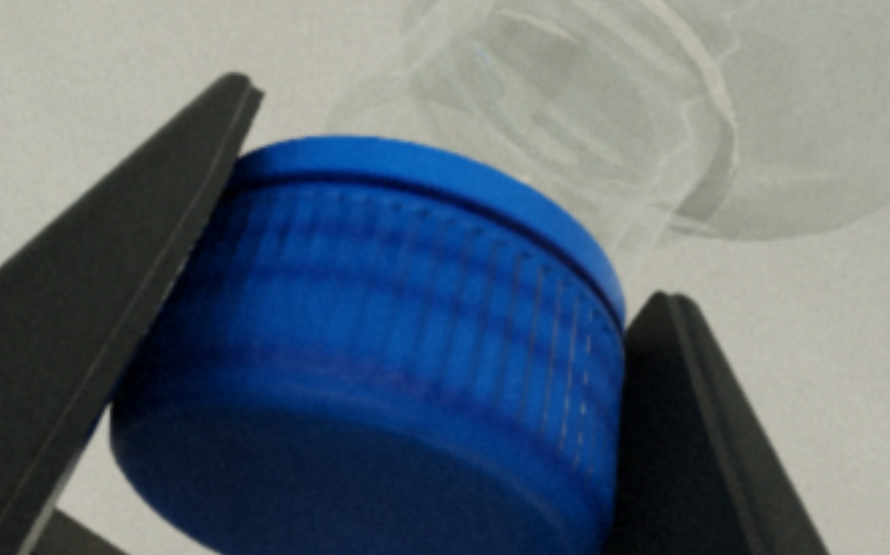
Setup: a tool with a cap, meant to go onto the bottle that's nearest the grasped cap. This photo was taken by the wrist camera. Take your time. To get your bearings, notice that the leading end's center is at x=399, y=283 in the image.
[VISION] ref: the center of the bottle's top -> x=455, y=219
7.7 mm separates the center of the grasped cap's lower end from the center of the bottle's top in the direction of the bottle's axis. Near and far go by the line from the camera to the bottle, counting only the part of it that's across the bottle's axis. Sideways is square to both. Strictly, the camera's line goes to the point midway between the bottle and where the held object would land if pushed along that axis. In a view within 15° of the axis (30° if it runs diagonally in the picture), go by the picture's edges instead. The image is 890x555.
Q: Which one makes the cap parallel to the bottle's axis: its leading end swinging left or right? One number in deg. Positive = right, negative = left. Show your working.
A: Leading end at x=399, y=283
10 mm back along its center line: x=367, y=416
If it were straight, that would be at x=312, y=386
The difference has a component of 60.7 px right
At about 15.75 px/mm, that's 60.7 / 15.75 = 3.9 mm
Its back end leans asin(3.9 / 10) = 23° that way, so its leading end points left
Answer: 23
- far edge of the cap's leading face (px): x=332, y=371
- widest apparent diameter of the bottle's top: 351 px
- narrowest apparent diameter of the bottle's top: 202 px
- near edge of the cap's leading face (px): x=489, y=163
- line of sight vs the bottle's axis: 55°
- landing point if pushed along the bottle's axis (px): x=455, y=215
